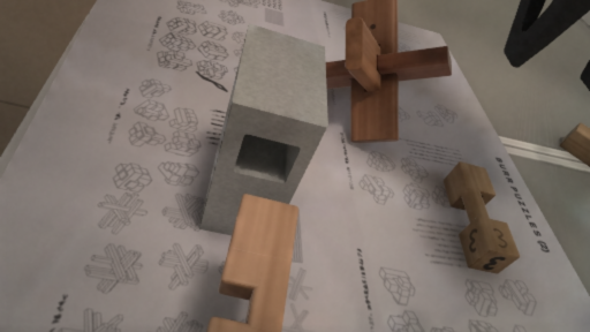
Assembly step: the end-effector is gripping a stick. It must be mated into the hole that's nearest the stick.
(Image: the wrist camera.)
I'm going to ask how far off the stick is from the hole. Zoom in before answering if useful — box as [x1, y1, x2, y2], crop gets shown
[70, 12, 390, 332]
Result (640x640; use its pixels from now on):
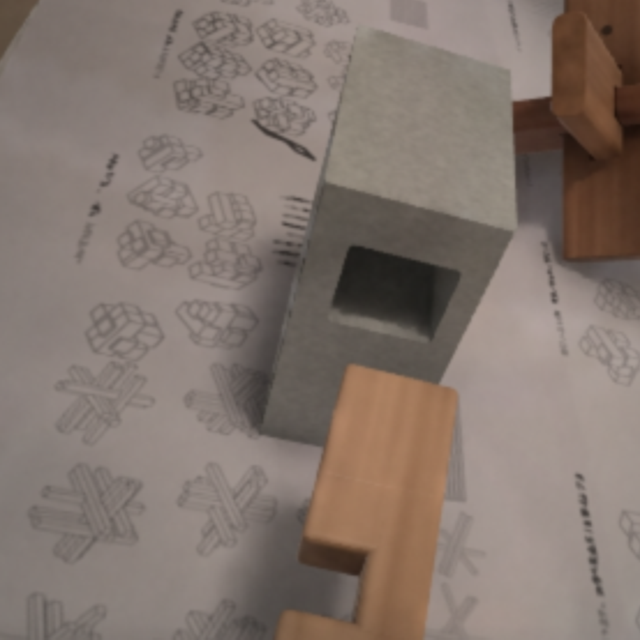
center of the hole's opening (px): (392,296)
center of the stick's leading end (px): (393,406)
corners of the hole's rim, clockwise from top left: (349,243), (463,271), (430,344), (326,320)
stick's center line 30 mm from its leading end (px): (359,573)
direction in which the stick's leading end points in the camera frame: [0.12, -0.72, 0.68]
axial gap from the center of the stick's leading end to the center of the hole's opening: 21 mm
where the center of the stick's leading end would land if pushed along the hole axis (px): (402,315)

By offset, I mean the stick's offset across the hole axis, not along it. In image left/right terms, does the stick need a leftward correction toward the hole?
Yes

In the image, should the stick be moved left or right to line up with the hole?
Left

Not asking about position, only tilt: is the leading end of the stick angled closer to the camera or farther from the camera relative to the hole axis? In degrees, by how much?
closer, 1°

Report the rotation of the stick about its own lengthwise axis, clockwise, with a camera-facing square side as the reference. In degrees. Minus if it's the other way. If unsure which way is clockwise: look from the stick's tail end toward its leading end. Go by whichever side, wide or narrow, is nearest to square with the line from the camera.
4

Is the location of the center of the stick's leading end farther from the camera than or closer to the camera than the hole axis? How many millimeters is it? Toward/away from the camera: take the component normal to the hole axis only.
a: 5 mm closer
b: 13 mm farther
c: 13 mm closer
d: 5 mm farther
d

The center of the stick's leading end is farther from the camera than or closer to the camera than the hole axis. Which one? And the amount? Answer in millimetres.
farther, 5 mm

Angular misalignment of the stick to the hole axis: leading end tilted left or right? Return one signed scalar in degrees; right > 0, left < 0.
5

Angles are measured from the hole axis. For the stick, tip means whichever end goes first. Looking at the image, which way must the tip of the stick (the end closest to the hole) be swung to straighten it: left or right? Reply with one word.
left

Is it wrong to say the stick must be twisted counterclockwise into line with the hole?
Yes
